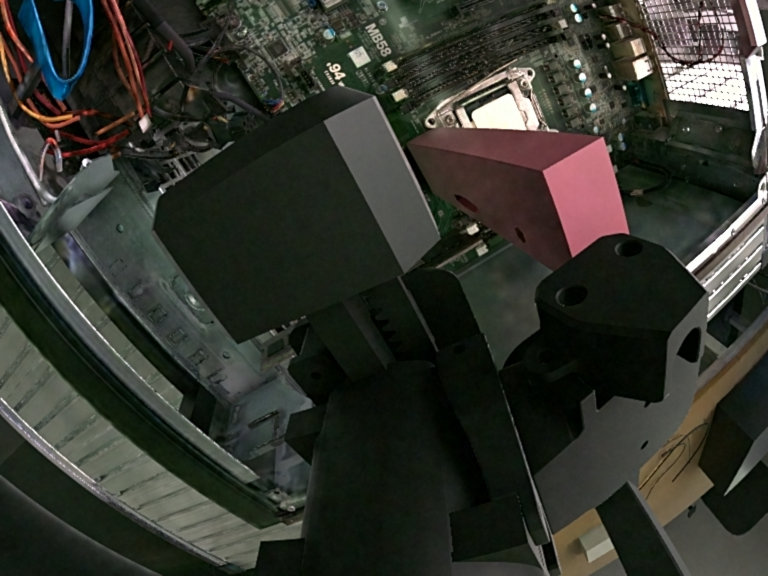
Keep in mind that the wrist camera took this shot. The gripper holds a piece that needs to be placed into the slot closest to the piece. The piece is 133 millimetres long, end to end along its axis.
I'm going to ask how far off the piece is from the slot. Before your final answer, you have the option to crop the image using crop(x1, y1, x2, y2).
crop(370, 160, 540, 330)
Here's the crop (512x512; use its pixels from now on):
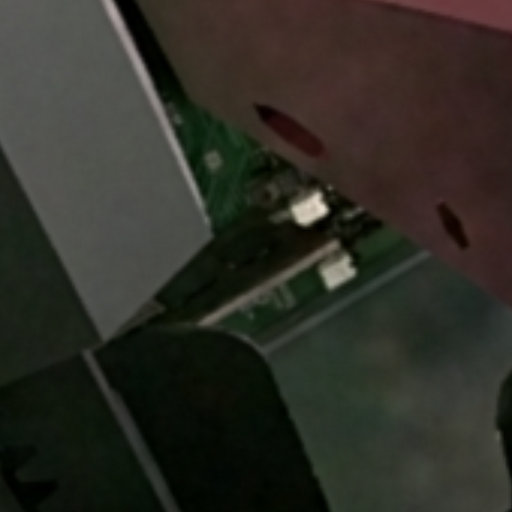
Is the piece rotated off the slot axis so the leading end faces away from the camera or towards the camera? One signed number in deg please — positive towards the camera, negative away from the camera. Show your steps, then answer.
If it were straight, the piece would be seen about 80° from end-on
It's seen about 72° from end-on
Its rear end leans 80 - 72 = 8° towards the camera, so its leading end points away from the camera
So: -8
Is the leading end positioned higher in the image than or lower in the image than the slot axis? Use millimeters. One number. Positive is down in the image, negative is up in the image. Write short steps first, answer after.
Leading end at [296, 224], slot at [289, 131]
Gap along the axis ≈ 7.3 mm
Pushed straight in, it lands at [329, 204]
Its miss has a component of 83.6 px down in the image
Scale that way ≈ 5.43 px/mm
Offset = 83.6 / 5.43 = 15.4 mm
So: 15.4
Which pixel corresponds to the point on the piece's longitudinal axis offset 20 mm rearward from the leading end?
[207, 277]
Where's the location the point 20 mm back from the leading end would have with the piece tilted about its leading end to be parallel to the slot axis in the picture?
[205, 278]
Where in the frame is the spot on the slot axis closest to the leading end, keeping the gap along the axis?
[256, 150]
